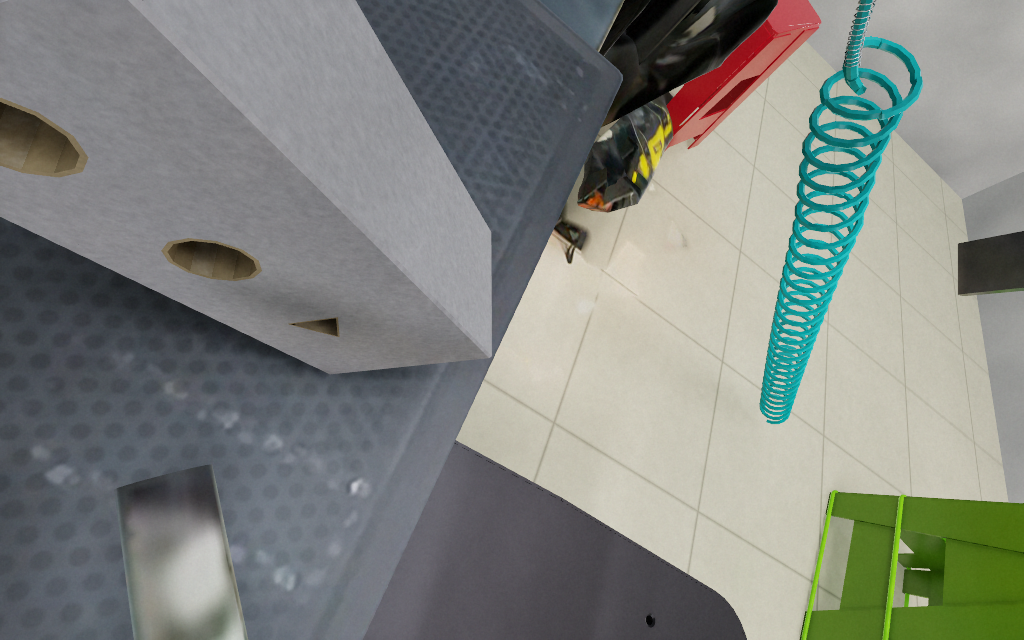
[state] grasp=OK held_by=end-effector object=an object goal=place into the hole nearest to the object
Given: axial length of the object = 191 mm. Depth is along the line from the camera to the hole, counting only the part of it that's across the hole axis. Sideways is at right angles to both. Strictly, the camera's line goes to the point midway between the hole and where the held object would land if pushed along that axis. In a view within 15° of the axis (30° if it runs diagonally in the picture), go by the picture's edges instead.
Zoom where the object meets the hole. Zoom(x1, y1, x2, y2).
zoom(0, 80, 560, 640)
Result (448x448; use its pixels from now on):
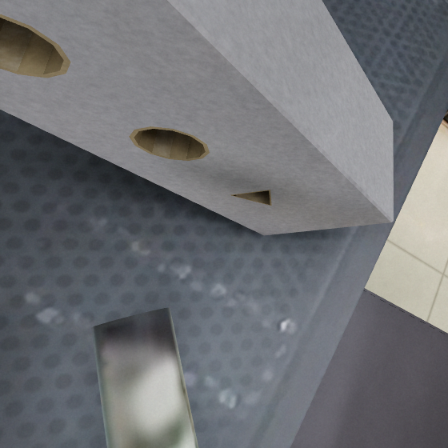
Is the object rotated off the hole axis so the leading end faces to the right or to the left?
left
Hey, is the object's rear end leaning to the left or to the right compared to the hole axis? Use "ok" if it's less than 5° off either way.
right
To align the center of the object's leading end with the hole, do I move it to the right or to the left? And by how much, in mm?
0 mm
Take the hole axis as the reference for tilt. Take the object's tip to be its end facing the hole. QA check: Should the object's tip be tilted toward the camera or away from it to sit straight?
The tip should be tilted 3° away from the camera.
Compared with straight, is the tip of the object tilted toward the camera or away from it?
The tip is tilted 3° toward the camera.
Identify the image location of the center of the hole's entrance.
(170, 144)
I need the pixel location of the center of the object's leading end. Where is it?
(132, 316)
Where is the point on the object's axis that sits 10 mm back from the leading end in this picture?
(141, 378)
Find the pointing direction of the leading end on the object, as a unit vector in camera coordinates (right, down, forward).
[-0.26, -0.95, 0.17]
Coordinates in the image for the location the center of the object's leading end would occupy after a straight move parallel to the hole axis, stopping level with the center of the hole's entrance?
(169, 144)
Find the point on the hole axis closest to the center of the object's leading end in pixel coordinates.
(134, 316)
